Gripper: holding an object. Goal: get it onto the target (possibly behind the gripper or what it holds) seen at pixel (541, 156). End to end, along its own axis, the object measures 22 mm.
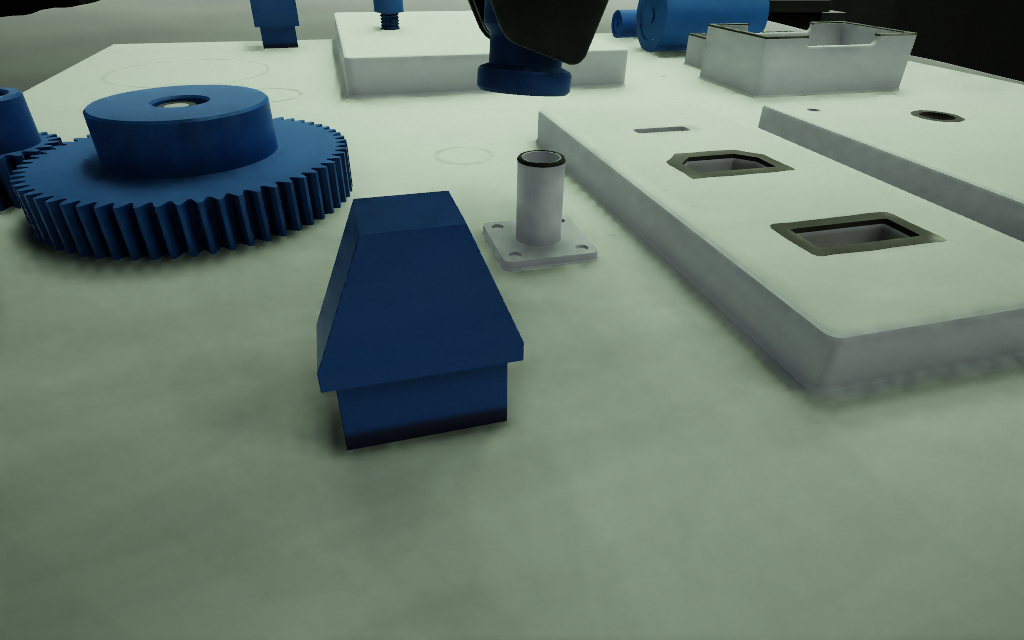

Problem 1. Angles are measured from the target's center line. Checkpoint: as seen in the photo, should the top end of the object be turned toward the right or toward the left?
left

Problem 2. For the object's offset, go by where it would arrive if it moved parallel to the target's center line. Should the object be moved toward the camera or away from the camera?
away from the camera

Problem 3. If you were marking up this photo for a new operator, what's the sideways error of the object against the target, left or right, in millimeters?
Left, 3.3 mm

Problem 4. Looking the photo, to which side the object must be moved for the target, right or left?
Right

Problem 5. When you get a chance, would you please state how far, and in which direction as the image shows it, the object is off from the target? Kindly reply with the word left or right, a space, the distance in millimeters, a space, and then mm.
left 3.3 mm

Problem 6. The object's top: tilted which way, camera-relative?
Away from the camera.

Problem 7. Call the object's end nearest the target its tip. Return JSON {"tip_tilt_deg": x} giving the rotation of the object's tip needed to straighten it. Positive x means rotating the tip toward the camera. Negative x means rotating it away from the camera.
{"tip_tilt_deg": -7}
